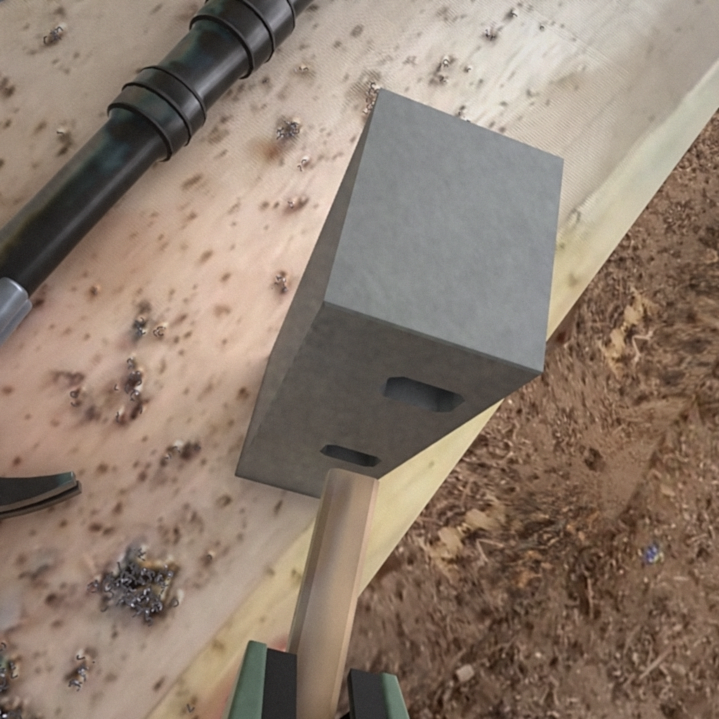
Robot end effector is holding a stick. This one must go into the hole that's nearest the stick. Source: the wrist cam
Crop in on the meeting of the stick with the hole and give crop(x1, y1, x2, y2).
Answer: crop(170, 409, 480, 719)
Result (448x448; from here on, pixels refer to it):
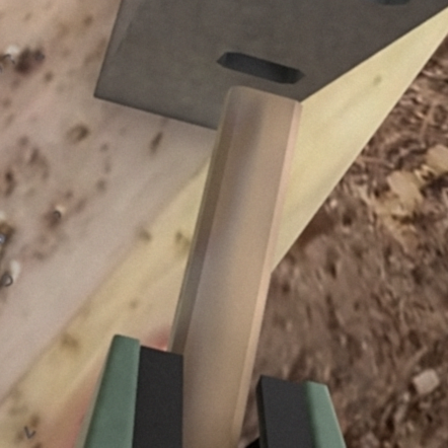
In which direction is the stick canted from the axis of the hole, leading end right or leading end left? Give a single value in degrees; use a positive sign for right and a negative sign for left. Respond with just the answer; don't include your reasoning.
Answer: 0
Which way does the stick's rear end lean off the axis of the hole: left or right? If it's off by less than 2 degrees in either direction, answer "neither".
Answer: neither
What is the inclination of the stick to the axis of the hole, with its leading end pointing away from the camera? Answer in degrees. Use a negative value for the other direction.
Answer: 4
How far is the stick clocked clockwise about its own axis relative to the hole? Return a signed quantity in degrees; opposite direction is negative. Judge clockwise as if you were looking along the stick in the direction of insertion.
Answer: -3
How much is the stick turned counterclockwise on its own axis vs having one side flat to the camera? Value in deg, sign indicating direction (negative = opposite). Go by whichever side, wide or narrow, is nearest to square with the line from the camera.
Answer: -9
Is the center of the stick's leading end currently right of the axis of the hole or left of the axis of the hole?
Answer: right
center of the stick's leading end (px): [263, 100]
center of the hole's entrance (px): [260, 68]
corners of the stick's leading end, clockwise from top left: [233, 83], [305, 103], [292, 116], [223, 98]
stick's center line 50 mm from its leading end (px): [208, 363]
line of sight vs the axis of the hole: 74 degrees
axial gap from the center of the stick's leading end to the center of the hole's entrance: 6 mm
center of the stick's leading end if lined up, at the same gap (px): [253, 98]
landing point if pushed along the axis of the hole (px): [270, 70]
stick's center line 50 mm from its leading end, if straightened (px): [206, 364]
